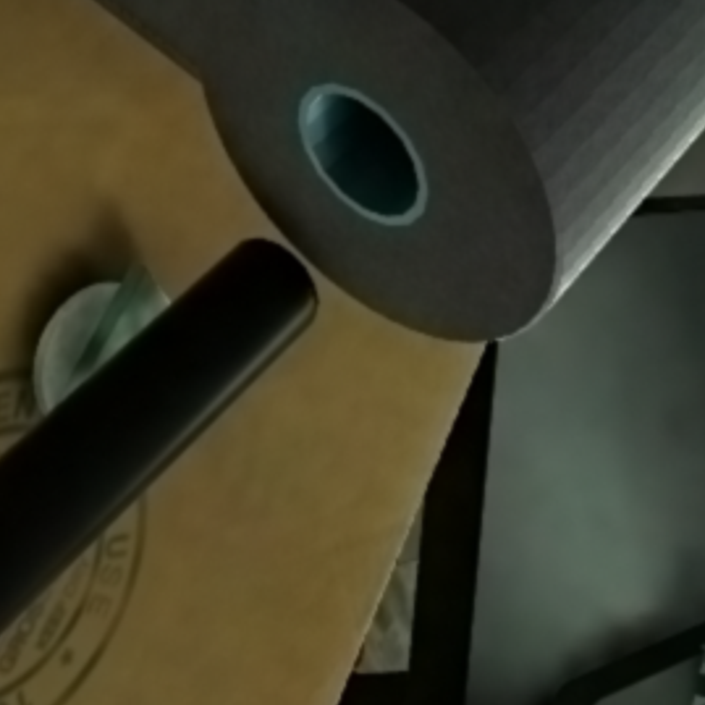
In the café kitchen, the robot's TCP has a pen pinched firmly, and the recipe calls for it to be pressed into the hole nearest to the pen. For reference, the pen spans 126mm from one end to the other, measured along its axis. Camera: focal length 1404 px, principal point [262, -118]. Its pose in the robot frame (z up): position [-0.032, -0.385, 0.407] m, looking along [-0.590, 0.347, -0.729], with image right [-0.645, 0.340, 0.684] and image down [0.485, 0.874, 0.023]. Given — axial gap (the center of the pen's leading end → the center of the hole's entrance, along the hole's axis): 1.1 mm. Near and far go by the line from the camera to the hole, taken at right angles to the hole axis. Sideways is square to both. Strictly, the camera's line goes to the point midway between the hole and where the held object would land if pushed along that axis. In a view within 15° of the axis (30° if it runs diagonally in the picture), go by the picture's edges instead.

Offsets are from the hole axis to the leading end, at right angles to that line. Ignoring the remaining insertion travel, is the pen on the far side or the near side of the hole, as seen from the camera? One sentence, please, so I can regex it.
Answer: It is on the far side.
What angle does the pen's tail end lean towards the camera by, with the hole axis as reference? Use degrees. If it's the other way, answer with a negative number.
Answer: 2.5
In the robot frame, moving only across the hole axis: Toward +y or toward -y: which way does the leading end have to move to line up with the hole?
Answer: -y
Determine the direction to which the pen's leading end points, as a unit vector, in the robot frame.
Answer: [-1.00, 0.07, -0.04]
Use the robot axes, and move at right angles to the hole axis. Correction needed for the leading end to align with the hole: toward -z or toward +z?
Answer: +z
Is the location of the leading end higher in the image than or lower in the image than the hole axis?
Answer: lower
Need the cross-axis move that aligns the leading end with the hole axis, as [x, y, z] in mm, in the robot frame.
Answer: [-0.8, -16.4, 15.7]
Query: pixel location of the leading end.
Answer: [284, 274]
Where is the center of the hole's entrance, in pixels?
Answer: [360, 155]
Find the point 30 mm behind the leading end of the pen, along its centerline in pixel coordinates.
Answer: [61, 486]
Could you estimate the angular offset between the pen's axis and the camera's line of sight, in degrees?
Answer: 59.1 deg
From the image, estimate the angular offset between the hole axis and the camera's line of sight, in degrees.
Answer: 56.3 deg
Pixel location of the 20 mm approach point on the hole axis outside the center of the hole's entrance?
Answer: [203, 298]
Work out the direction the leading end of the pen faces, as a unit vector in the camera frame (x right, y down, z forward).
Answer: [0.64, -0.42, 0.64]
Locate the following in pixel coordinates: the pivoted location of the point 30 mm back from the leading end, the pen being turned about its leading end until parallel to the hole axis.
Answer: [56, 488]
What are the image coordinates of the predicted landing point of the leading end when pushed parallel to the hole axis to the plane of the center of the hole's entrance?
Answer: [291, 267]
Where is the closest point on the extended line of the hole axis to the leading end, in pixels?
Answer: [353, 162]
